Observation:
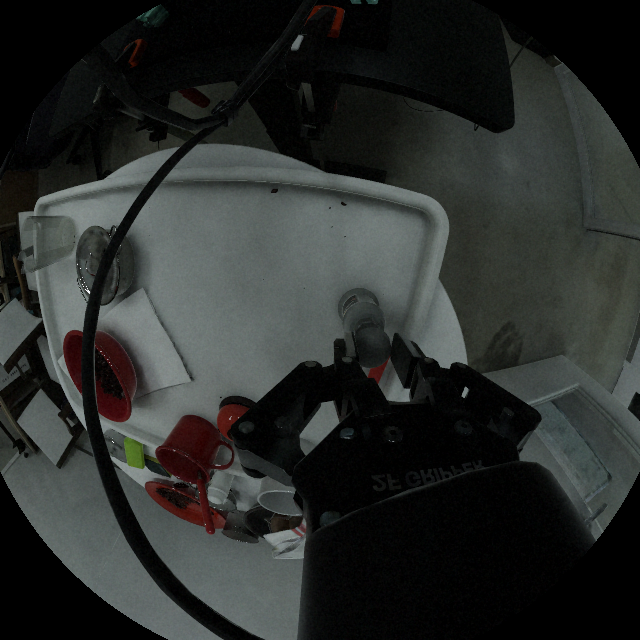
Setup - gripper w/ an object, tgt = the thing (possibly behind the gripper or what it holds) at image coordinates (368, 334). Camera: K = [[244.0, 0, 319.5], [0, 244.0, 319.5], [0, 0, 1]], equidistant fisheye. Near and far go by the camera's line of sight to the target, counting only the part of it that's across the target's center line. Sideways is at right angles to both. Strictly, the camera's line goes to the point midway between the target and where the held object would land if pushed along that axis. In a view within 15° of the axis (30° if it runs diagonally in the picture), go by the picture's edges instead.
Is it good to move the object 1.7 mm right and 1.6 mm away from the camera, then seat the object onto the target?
Yes. It's already straight, so go ahead.
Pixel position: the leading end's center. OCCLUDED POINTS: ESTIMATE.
(370, 346)
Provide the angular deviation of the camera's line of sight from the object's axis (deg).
30
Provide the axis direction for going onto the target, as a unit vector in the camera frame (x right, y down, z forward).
[0.03, -0.36, 0.93]
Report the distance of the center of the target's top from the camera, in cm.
20.0 cm
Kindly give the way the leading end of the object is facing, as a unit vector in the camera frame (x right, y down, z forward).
[0.02, -0.37, 0.93]
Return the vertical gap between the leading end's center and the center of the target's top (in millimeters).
23.5
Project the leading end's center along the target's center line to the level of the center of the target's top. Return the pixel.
(365, 333)
